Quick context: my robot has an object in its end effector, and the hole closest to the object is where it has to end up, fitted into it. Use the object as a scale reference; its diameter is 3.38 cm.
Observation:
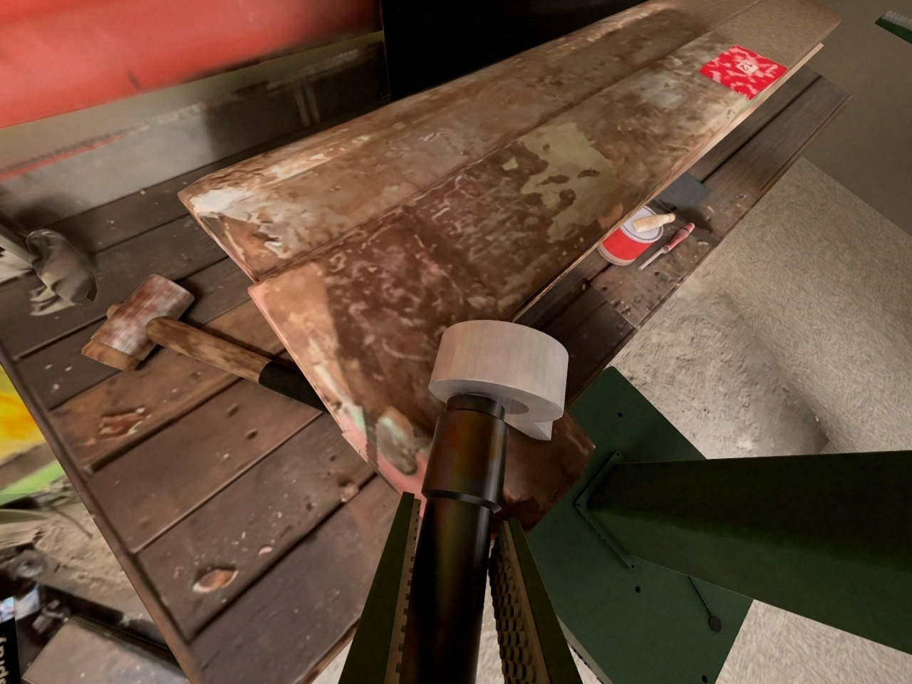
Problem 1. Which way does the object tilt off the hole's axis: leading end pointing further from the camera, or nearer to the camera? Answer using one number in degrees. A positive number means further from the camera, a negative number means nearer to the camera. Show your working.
If it were straight, the object would be seen about 76° from end-on
It's seen about 66° from end-on
Its tail end leans 76 - 66 = 10° nearer to the camera, so its leading end points further from the camera
=> 10

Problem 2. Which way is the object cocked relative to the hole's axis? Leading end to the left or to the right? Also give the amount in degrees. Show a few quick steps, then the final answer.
Leading end at (476, 404)
50 mm back along its center line: (458, 517)
If it were straight, that would be at (453, 516)
The difference has a component of 5.2 px to the right
At about 2.4 px/mm, that's 5.2 / 2.4 = 2.2 mm
Its tail end leans asin(2.2 / 50) = 3° that way, so its leading end points to the left
=> 3° left

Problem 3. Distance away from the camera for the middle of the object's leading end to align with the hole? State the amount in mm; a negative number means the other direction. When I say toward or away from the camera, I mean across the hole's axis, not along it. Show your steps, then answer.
Leading end at (476, 404), hole at (493, 403)
Gap along the axis ≈ 2.2 mm
Pushed straight in, it lands at (476, 400)
Its miss has a component of 0.2 px nearer to the camera
Scale that way ≈ 0.51 px/mm
Offset = 0.2 / 0.51 = 0.4 mm
=> 0.4

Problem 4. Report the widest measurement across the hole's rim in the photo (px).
71

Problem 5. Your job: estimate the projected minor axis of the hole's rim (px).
18

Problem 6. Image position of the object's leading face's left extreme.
(449, 399)

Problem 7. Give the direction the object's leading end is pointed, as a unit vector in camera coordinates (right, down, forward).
[0.18, -0.80, 0.57]

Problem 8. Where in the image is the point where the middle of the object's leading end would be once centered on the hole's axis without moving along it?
(492, 408)
